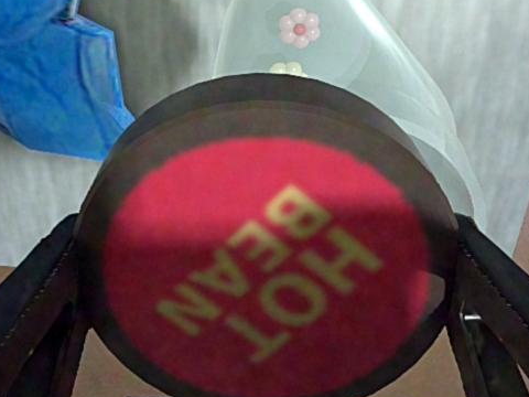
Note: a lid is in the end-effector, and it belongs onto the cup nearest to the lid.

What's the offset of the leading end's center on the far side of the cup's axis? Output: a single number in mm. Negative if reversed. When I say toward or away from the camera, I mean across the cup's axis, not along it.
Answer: -7.7
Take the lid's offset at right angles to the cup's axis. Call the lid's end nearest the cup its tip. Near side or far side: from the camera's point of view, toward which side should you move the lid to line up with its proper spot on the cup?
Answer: Far side
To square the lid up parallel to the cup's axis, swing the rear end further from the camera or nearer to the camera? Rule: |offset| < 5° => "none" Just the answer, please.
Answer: none
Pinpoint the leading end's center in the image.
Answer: [262, 232]
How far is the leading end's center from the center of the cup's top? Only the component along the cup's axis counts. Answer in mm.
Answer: 6.0 mm
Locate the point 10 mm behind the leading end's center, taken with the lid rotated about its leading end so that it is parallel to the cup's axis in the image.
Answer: [263, 273]
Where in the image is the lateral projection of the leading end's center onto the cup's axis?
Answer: [351, 255]
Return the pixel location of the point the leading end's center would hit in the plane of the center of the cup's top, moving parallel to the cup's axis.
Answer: [262, 212]
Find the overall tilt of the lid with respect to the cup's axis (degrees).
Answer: 1°
